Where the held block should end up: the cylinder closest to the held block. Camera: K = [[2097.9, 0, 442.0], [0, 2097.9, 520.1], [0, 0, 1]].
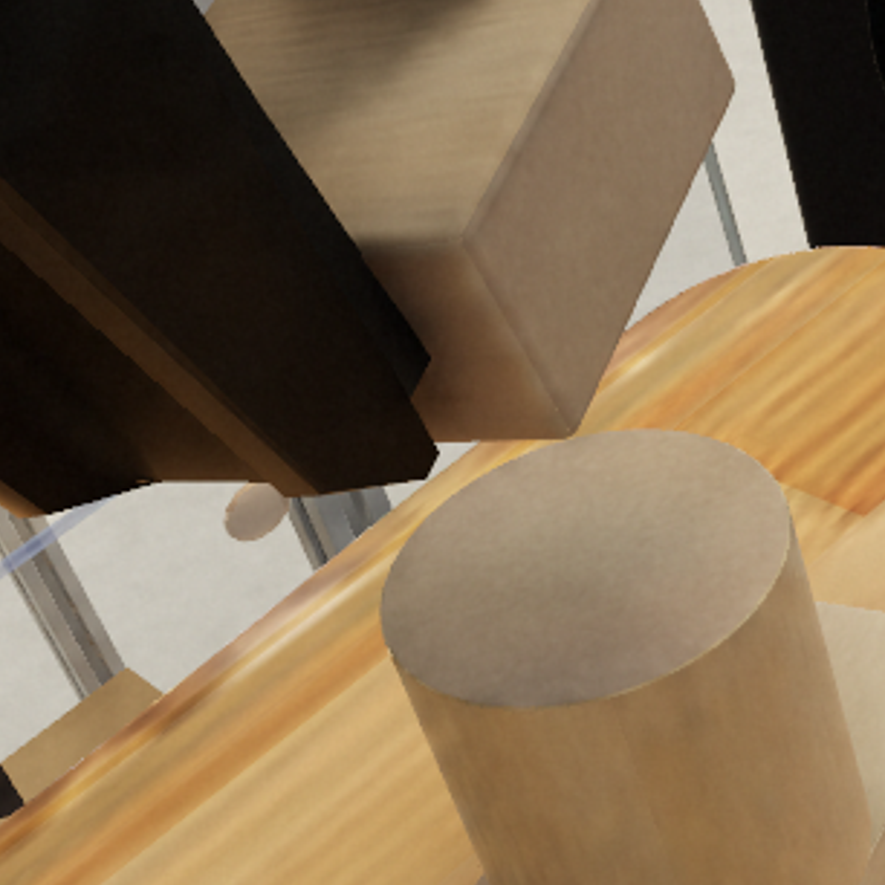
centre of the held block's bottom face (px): [440, 272]
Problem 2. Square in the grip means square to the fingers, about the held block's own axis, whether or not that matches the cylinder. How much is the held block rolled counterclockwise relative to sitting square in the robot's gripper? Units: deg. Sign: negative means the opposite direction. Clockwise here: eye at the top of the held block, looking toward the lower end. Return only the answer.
0
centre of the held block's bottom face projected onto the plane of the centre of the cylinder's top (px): [560, 602]
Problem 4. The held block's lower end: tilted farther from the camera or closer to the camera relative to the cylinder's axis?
farther
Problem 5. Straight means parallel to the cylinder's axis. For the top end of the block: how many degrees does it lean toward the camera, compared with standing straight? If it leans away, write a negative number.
+4°
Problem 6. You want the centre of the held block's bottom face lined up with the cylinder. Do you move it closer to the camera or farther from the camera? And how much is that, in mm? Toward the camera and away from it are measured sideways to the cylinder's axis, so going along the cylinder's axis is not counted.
farther, 3.9 mm
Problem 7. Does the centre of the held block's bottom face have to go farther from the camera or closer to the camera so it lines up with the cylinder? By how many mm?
farther, 3.9 mm
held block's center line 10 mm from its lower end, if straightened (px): [388, 127]
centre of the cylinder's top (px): [579, 558]
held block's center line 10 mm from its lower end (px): [367, 143]
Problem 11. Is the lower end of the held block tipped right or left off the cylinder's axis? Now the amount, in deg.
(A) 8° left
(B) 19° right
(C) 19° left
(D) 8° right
D
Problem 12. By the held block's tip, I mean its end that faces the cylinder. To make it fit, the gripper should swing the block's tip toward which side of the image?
Left
